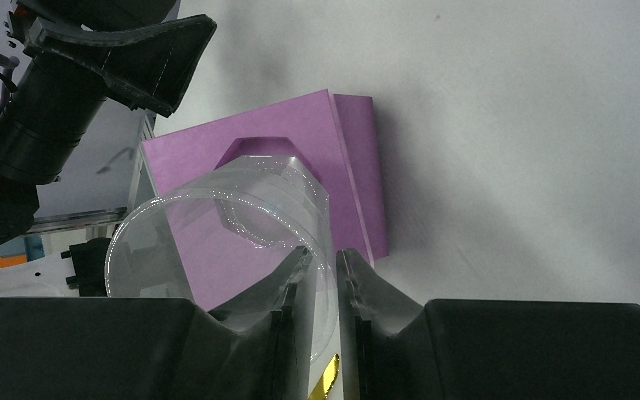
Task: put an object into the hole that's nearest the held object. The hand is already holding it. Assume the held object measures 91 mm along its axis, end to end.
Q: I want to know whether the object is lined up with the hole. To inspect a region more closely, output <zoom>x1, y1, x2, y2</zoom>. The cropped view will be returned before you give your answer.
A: <zoom>190, 70, 470, 350</zoom>
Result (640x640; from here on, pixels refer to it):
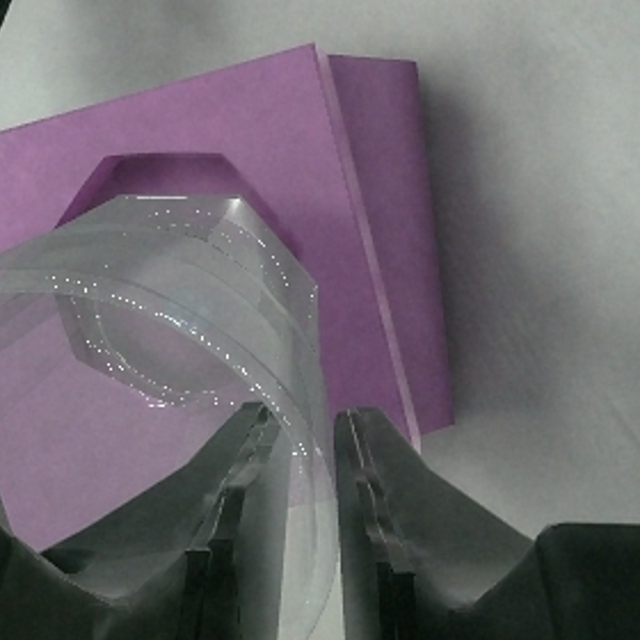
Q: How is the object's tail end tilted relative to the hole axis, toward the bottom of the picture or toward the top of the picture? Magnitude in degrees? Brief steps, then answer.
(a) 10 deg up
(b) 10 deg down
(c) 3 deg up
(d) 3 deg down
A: Leading end at (189, 309)
50 mm back along its center line: (136, 403)
If it were straight, that would be at (127, 363)
The difference has a component of 41.4 px toward the bottom of the picture
At about 4.86 px/mm, that's 41.4 / 4.86 = 8.5 mm
Its tail end leans asin(8.5 / 50) = 10° that way, so its leading end points toward the top of the picture
Final answer: b
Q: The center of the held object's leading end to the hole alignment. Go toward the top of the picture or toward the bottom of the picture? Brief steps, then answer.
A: Leading end at (189, 309), hole at (170, 278)
Gap along the axis ≈ 7.8 mm
Pushed straight in, it lands at (197, 303)
Its miss has a component of 24.6 px toward the bottom of the picture
Scale that way ≈ 3.74 px/mm
Offset = 24.6 / 3.74 = 6.6 mm
Final answer: Up
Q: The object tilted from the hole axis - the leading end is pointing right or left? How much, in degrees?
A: 2 deg left
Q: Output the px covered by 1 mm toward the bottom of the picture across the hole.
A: 3.8
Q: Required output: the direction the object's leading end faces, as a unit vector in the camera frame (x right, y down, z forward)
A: [0.10, -0.36, 0.93]
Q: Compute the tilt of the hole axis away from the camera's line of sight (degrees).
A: 19
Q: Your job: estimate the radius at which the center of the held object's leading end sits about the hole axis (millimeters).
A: 9.7
